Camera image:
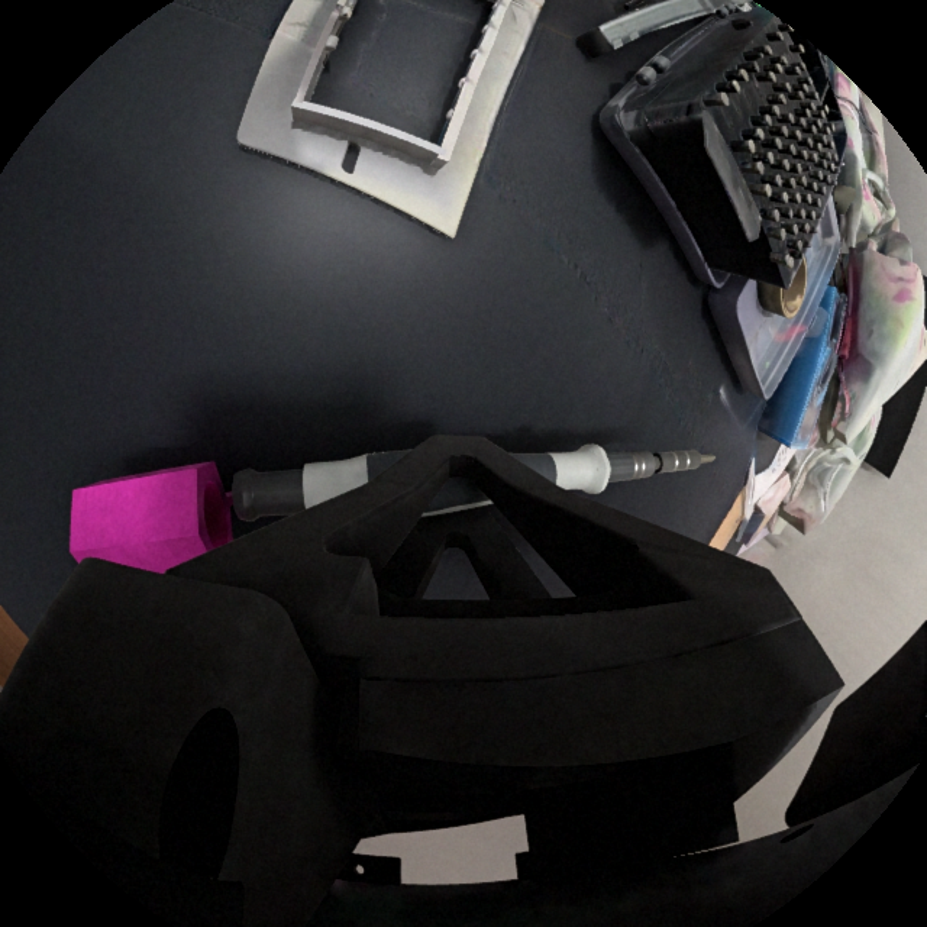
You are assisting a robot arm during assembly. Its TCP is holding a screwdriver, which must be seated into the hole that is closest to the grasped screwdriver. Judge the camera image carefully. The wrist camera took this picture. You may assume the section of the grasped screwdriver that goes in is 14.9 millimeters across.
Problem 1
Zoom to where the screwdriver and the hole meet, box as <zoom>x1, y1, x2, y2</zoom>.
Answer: <zoom>170, 380, 370, 580</zoom>
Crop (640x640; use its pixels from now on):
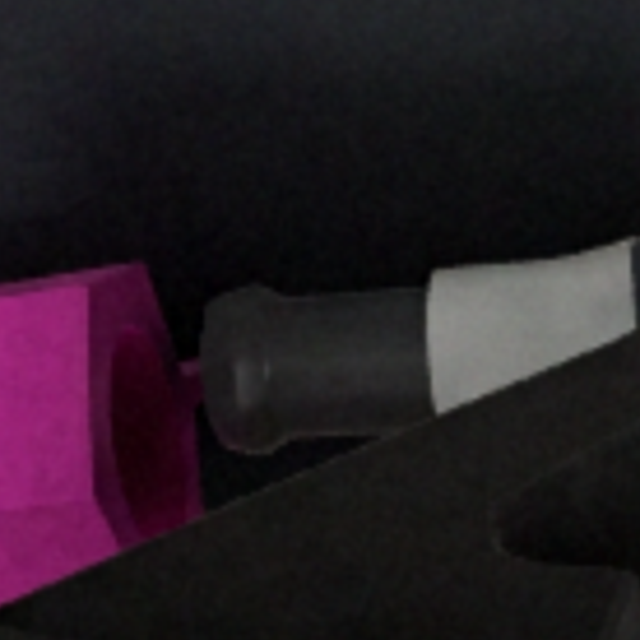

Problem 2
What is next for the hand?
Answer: Swing the screwdriver's back end 5 degrees up in the image and 5 degrees farther from the camera, pivoting on its leading end. Shift the screwdriver 4.5 mm down in the image and 7.6 mm closer to the camera. Then slide it straight in.

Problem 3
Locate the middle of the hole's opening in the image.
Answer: (149, 441)

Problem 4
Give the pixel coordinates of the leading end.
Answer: (224, 371)

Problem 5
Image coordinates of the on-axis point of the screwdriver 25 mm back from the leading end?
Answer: (522, 351)

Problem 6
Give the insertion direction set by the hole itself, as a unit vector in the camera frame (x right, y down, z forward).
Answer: [-0.93, 0.14, -0.34]

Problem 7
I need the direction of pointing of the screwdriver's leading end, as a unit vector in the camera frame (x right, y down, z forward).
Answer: [-0.96, 0.07, -0.26]

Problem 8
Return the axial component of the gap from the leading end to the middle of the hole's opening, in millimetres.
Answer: 4.9 mm

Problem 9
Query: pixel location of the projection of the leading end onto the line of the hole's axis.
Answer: (209, 432)

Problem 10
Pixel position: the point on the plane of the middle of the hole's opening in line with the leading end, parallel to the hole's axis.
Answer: (169, 379)

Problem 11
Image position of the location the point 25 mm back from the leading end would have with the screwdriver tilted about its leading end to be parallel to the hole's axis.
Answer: (521, 325)
